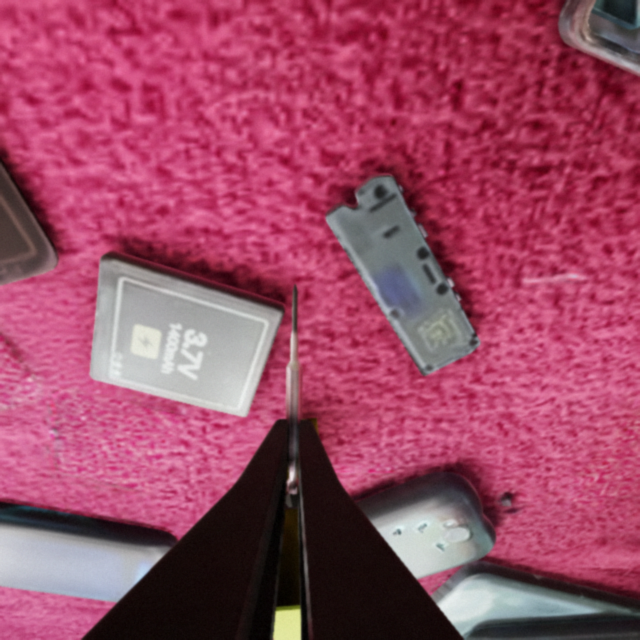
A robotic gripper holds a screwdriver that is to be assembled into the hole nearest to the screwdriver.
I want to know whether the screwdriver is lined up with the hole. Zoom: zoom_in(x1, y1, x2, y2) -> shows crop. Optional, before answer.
zoom_in(210, 400, 340, 530)
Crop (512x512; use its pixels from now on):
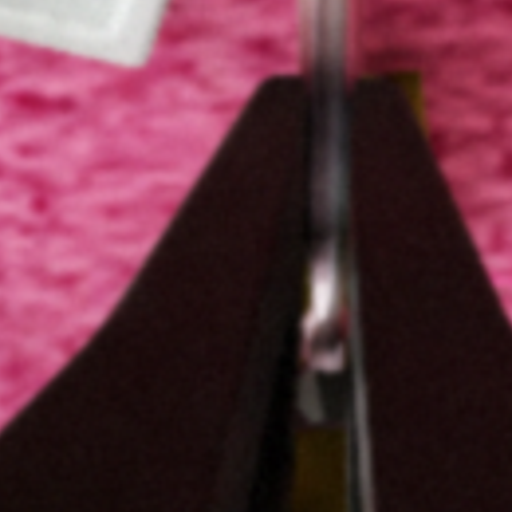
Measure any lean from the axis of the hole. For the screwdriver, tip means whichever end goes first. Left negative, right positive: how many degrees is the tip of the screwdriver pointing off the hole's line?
-10°
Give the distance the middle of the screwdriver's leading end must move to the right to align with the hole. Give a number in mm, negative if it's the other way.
-0.4
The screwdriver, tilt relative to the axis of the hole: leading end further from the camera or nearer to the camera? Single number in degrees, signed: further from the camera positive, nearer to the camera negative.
-13
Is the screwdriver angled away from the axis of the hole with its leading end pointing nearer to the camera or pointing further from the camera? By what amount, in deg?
13° nearer
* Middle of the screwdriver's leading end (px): (327, 357)
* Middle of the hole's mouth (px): (329, 390)
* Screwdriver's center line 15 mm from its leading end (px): (328, 182)
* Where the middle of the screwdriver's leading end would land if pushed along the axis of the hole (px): (333, 385)
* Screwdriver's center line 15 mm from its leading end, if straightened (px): (300, 221)
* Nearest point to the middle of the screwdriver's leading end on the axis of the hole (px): (324, 363)
